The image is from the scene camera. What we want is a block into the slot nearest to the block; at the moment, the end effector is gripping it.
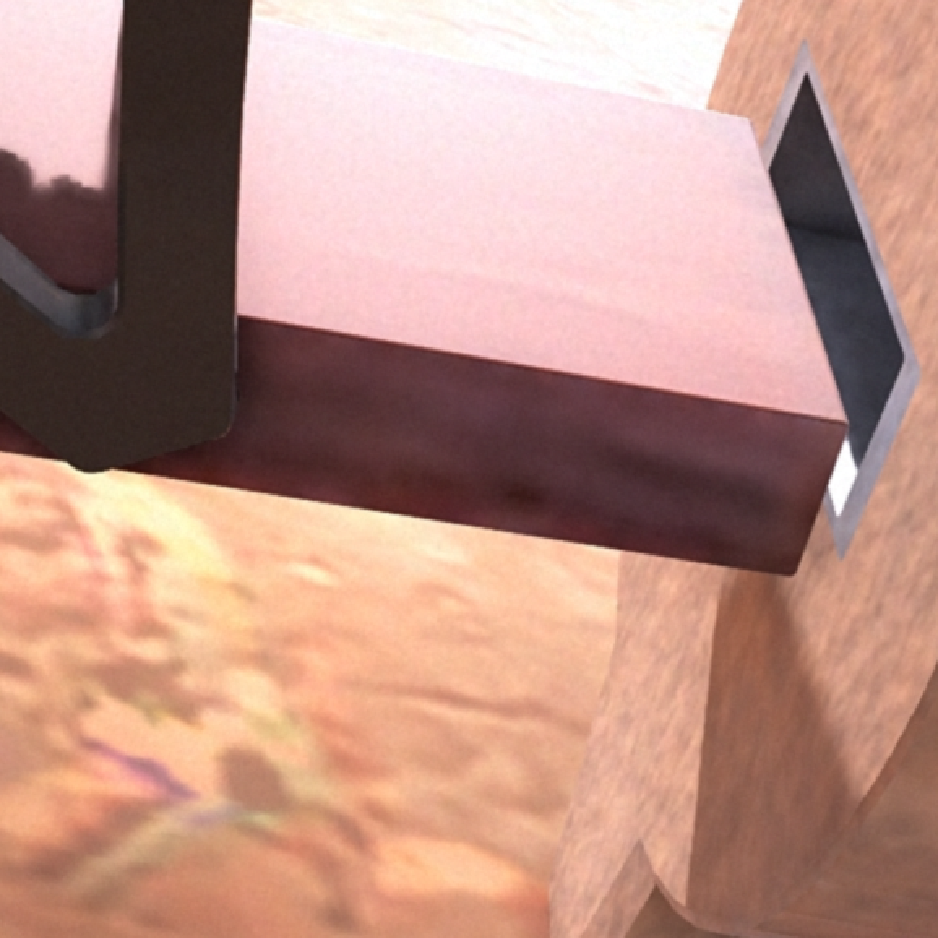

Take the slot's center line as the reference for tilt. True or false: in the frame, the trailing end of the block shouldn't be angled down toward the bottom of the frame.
True
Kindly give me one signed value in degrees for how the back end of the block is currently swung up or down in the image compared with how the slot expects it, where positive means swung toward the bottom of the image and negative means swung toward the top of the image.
+2.9°
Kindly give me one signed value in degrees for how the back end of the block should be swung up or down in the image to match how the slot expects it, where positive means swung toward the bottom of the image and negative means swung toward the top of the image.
-2.9°
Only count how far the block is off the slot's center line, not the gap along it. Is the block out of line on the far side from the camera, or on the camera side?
On the camera side, 4 mm.
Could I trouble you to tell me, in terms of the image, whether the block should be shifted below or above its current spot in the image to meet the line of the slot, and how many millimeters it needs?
Above, 7 mm
